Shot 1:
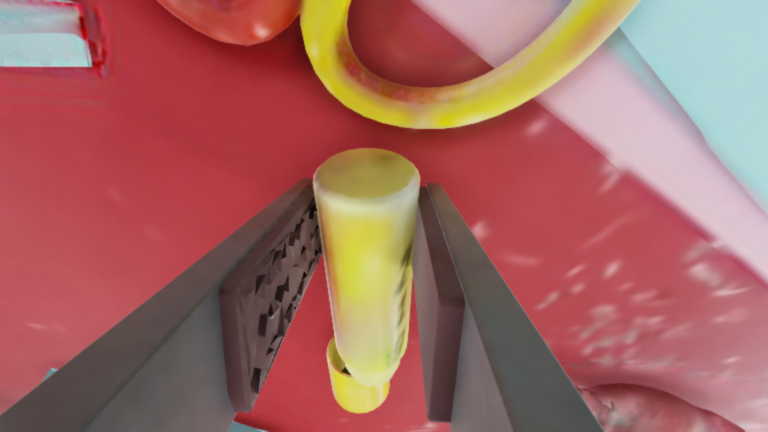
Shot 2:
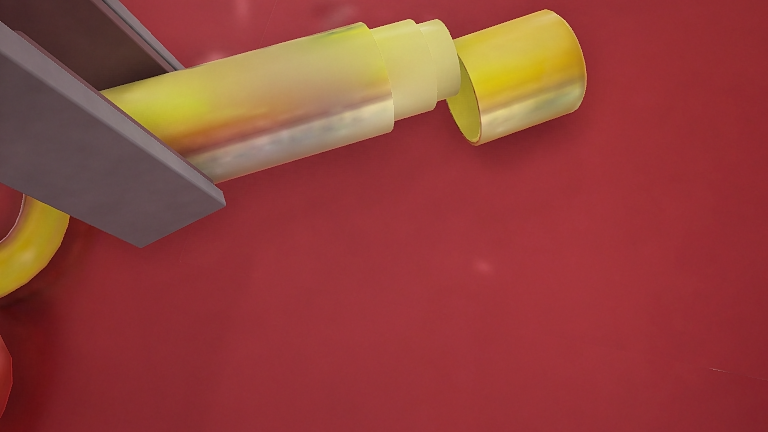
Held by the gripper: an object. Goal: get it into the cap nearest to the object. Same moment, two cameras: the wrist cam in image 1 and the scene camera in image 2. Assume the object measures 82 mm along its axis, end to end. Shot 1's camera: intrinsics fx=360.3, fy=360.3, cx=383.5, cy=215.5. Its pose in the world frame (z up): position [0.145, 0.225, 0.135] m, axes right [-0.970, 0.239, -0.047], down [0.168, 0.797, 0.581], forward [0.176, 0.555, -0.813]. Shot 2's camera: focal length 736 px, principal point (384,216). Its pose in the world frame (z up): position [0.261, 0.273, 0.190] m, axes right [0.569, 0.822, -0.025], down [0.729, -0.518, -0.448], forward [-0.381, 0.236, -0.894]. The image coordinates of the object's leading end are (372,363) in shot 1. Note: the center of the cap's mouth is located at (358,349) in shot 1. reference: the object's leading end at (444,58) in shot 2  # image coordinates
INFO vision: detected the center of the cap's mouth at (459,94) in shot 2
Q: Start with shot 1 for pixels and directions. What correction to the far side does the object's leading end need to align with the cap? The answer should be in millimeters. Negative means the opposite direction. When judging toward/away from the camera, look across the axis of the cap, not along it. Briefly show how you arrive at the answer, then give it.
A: Shot 1: leading end at (372,363), cap at (358,349)
Shot 2: leading end at (444,58), cap at (459,94)
Let g be the gap along the axis, d the offset away from shot 1's camera, and s the offset to the right in shot 1
s ≈ 5.0 mm
In shot 1 it looks -5.4 mm out along the axis: 0.56 g + 0.82 d - 0.02 s = -5.4
In shot 2 it looks 0.6 mm out along the axis: 0.96 g + 0.22 d + 0.19 s = 0.6
Solving: g = 1.3 mm, d = -7.4 mm
=> 7.4

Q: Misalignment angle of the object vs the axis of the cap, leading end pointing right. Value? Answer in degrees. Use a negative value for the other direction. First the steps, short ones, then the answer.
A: Leading end at (372,363)
50 mm back along its center line: (369,270)
If it were straight, that would be at (367,263)
The difference has a component of 1.3 px right
At about 3.54 px/mm, that's 1.3 / 3.54 = 0.4 mm
Its back end leans asin(0.4 / 50) = 0° that way
=> 0

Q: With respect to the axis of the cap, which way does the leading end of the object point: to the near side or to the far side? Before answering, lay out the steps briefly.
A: Leading end at (372,363)
50 mm back along its center line: (369,270)
If it were straight, that would be at (367,263)
The difference has a component of 6.9 px to the near side
At about 2.45 px/mm, that's 6.9 / 2.45 = 2.8 mm
Its back end leans asin(2.8 / 50) = 3° that way, so its leading end points to the far side
=> Far side

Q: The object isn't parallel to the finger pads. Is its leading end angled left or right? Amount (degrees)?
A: Right, 1 degree

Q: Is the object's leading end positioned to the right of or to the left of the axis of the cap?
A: Right

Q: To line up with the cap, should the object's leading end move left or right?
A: Left
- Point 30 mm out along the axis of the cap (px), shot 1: (353,296)
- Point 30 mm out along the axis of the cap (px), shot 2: (334,137)
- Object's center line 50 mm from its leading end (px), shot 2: (223,120)
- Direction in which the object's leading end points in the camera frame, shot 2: [0.94, -0.30, 0.18]
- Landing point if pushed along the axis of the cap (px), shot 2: (450,56)
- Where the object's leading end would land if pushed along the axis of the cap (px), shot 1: (372,366)

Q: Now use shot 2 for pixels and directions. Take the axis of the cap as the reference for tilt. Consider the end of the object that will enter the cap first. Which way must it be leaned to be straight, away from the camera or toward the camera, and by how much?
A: Toward the camera, 2°

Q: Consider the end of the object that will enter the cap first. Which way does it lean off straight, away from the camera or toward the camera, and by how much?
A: Away from the camera, 2°
